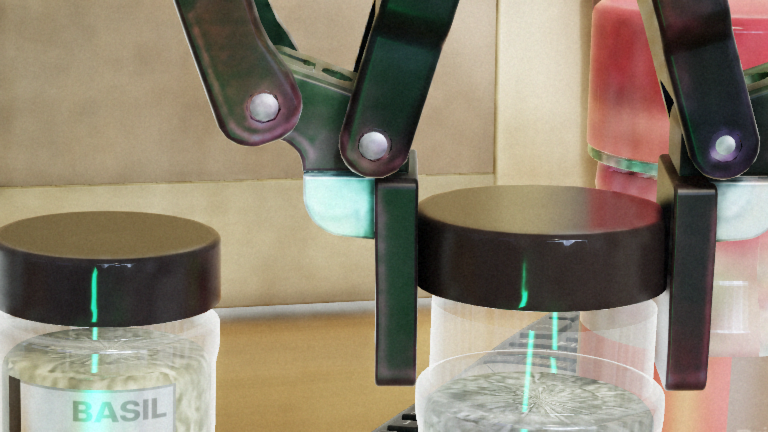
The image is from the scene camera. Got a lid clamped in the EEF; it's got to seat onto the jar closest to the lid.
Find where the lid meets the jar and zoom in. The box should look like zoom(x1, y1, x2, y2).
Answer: zoom(348, 12, 768, 432)
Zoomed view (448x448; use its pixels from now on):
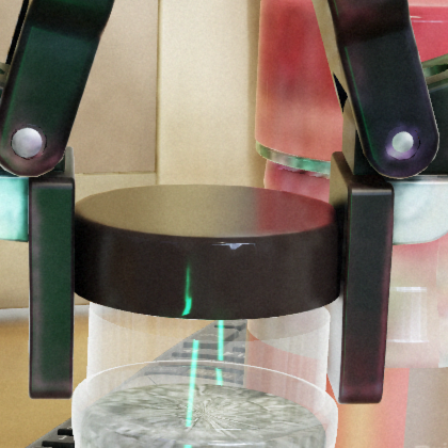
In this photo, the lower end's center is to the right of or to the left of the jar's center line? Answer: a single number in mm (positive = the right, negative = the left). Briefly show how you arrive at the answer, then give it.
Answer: Lower end at x=204, y=285, jar at x=205, y=393
Gap along the axis ≈ 18.9 mm
Pushed straight on, it lands at x=199, y=396
Its miss has a component of 5.9 px to the left
Scale that way ≈ 6.03 px/mm
Offset = 5.9 / 6.03 = 1.0 mm
Answer: -1.0
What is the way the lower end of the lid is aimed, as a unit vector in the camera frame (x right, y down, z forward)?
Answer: [-0.01, 0.98, 0.21]
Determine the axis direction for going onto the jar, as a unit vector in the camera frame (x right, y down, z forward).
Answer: [-0.03, 0.98, 0.21]
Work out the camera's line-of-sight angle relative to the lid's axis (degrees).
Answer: 76°
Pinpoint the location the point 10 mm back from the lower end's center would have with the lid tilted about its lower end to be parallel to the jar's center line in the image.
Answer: x=207, y=226
